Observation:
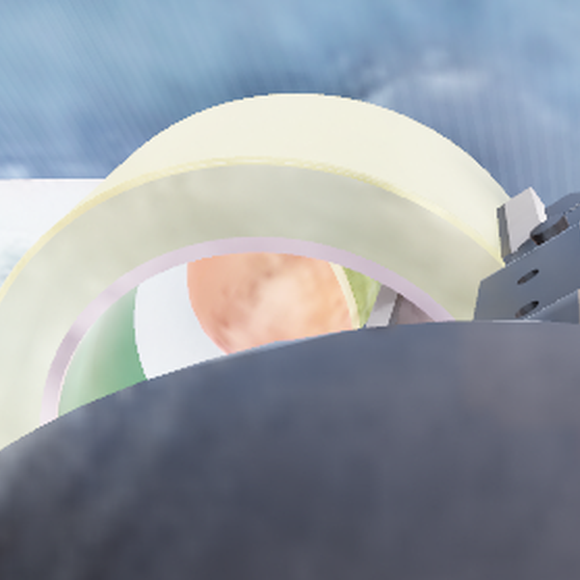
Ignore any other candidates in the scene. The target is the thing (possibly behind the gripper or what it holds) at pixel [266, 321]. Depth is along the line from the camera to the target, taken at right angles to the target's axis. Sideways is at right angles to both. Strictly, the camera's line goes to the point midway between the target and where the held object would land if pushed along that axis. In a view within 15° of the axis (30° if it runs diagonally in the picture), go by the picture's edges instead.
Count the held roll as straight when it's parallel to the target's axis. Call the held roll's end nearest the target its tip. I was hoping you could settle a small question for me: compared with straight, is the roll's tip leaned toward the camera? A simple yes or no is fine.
No
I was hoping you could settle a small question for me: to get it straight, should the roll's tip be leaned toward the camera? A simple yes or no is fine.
Yes
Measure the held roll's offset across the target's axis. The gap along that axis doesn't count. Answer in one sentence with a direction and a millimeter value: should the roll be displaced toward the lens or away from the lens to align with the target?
It should be displaced 4.4 mm away from the lens.
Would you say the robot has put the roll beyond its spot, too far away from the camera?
No
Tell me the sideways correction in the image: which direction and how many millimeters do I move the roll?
Left, 9.6 mm
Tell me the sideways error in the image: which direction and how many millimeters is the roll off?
Right, 9.6 mm
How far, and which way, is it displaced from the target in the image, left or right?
9.6 mm right
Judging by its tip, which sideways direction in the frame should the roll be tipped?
Right
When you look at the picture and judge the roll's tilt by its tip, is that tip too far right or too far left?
The tip is too far left.
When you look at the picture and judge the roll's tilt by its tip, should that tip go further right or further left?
The tip should go further right.
